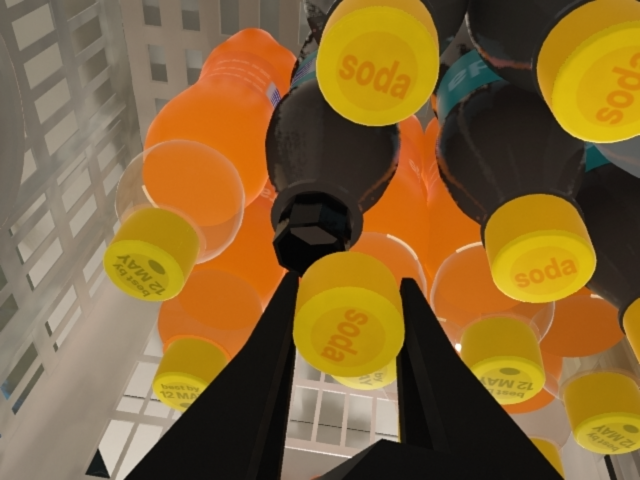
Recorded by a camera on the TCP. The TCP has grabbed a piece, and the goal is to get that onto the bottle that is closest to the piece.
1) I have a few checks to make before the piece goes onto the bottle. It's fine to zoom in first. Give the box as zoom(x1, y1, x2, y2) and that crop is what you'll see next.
zoom(270, 160, 510, 400)
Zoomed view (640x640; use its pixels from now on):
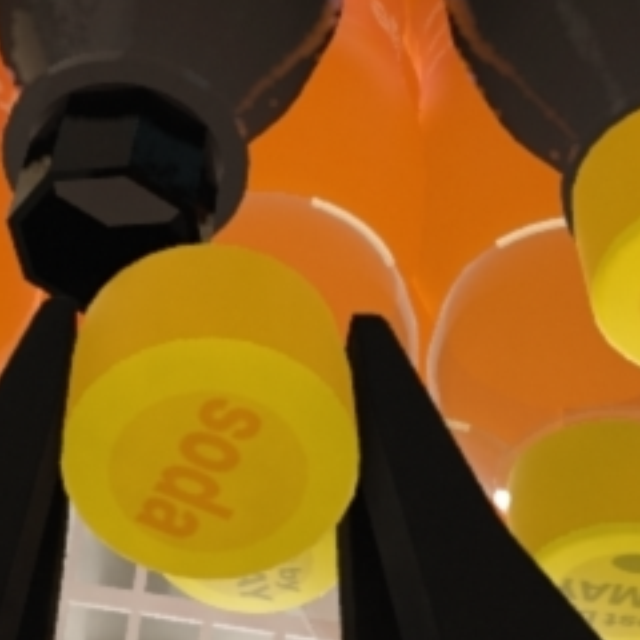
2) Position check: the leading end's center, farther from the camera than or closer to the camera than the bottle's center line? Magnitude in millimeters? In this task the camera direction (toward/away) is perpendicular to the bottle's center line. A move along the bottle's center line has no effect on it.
0.1 mm farther
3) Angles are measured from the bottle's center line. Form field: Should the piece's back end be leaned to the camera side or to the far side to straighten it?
The back end should be leaned 12.9° to the far side.
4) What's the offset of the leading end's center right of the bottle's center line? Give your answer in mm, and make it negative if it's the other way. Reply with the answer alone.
12.9
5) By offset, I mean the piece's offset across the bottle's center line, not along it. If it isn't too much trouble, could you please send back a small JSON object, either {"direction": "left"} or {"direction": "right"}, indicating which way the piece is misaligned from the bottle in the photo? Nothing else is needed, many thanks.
{"direction": "right"}
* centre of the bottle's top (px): (106, 245)
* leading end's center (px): (208, 361)
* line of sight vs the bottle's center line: 41.2°
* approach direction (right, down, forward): [0.13, -0.63, 0.77]
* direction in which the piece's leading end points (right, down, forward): [0.04, -0.45, 0.89]
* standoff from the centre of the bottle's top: 15.2 mm
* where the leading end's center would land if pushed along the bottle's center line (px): (220, 265)
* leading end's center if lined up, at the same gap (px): (86, 339)
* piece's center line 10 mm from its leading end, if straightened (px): (199, 433)
